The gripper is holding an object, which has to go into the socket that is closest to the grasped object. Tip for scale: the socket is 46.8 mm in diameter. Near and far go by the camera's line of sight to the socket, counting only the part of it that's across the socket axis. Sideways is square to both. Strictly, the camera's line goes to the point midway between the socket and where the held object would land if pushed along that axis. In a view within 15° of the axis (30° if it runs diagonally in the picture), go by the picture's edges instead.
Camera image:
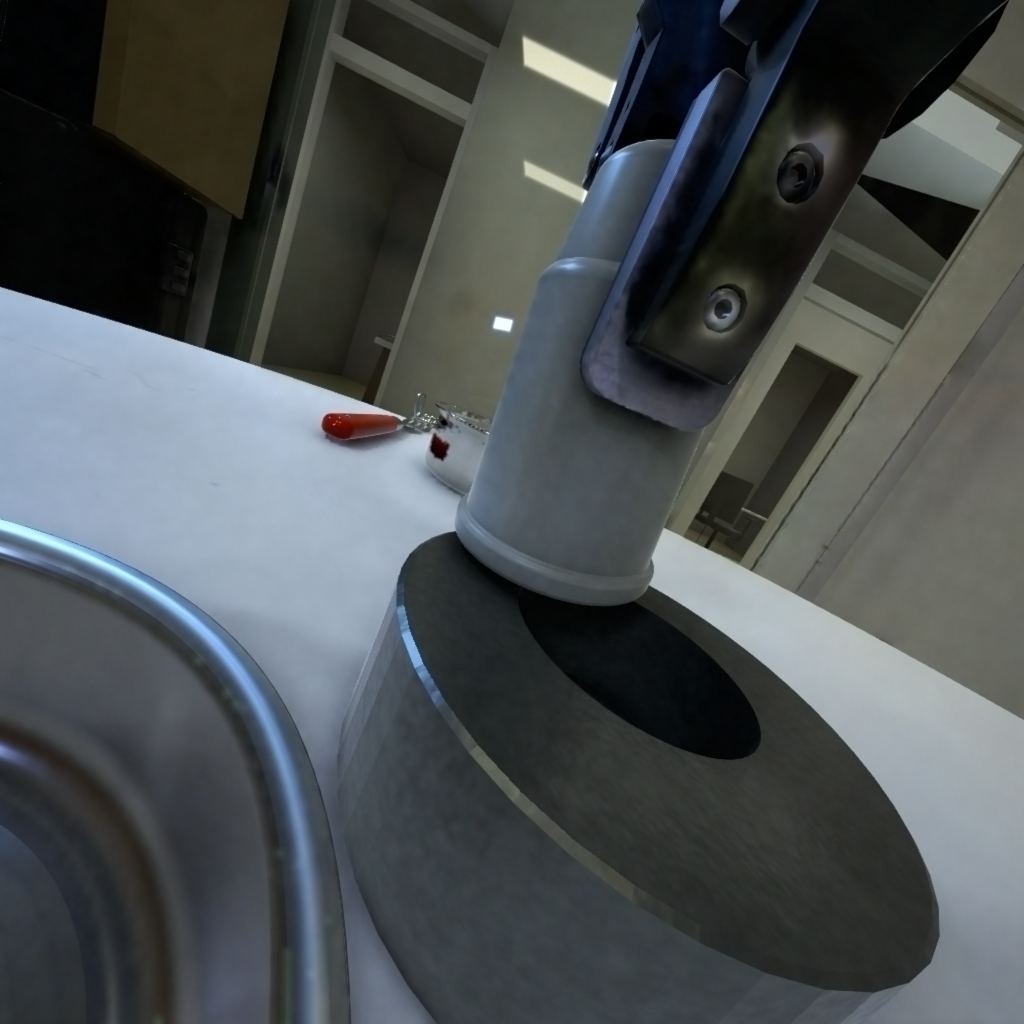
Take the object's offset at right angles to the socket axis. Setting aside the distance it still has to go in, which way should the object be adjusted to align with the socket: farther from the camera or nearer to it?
Nearer
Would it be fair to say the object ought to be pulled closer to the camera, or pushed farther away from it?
pulled
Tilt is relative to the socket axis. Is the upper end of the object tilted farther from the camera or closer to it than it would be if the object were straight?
closer
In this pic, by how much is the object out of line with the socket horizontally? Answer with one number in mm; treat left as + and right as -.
+24 mm
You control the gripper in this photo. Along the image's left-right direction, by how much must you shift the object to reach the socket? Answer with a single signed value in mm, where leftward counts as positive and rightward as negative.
-24 mm
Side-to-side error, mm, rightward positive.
-24 mm
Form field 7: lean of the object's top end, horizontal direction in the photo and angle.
Left, 4.7°
